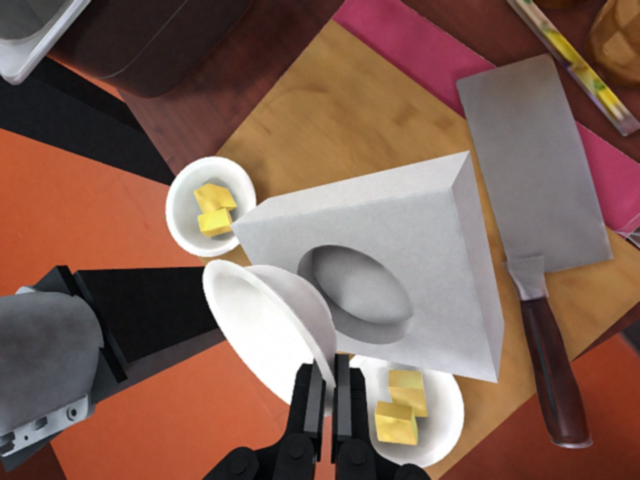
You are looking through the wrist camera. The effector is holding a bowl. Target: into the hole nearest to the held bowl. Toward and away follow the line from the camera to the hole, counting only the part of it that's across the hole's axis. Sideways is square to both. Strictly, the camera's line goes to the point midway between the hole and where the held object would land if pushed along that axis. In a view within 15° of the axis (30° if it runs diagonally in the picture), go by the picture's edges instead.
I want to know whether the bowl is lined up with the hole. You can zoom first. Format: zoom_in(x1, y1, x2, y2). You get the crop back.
zoom_in(210, 190, 480, 460)
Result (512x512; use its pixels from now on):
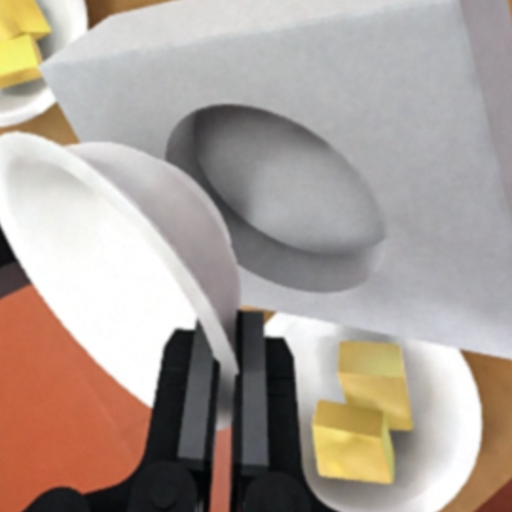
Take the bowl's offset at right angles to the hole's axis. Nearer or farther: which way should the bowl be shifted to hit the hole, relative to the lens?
Nearer
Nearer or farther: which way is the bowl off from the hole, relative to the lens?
Farther
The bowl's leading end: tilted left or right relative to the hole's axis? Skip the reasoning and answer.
Right
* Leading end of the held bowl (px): (178, 214)
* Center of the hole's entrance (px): (265, 205)
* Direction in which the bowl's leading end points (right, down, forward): [0.63, -0.46, 0.62]
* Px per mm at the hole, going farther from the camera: 2.1
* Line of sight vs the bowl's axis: 61 degrees
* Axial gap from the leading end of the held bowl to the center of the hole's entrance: 12 mm
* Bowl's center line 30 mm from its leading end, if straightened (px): (118, 289)
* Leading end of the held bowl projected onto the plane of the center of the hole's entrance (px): (199, 188)
